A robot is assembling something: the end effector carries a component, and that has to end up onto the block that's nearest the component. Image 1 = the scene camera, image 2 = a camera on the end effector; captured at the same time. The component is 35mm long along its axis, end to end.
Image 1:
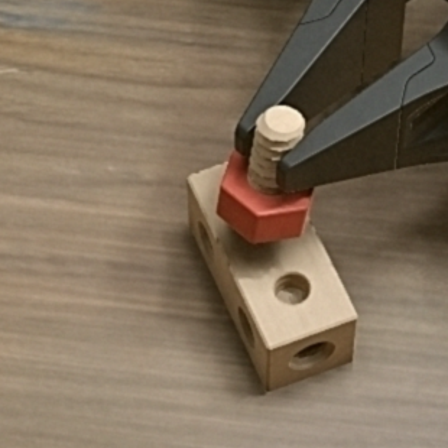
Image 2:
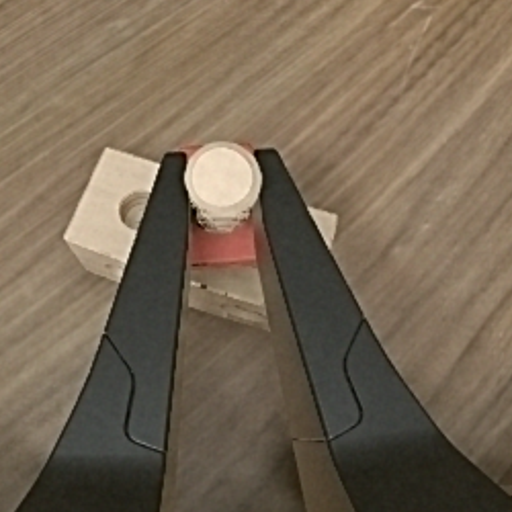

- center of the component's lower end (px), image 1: (264, 207)
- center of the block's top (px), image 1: (270, 244)
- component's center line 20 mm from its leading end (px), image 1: (273, 158)
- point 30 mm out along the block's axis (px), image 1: (271, 186)
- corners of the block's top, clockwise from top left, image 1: (185, 174), (273, 144), (359, 316), (267, 349)
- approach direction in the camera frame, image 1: [0.05, 0.49, 0.87]
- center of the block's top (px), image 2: (200, 229)
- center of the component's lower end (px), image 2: (217, 213)
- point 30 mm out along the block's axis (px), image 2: (194, 174)
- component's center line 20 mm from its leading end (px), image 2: (220, 194)
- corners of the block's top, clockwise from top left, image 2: (105, 144), (340, 213), (311, 319), (60, 238)
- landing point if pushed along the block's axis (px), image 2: (218, 233)
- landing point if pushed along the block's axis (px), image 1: (263, 232)

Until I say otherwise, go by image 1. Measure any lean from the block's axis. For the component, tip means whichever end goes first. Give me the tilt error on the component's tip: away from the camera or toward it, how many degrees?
Toward the camera, 10°

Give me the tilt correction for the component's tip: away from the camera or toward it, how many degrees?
Away from the camera, 10°

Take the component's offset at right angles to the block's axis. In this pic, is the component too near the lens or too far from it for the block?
Too far

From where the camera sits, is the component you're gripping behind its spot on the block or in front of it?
Behind

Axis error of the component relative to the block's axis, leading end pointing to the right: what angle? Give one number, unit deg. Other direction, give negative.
-7

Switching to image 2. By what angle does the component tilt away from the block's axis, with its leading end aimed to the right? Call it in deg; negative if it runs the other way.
-2

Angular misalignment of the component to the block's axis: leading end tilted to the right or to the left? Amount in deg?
left, 2°
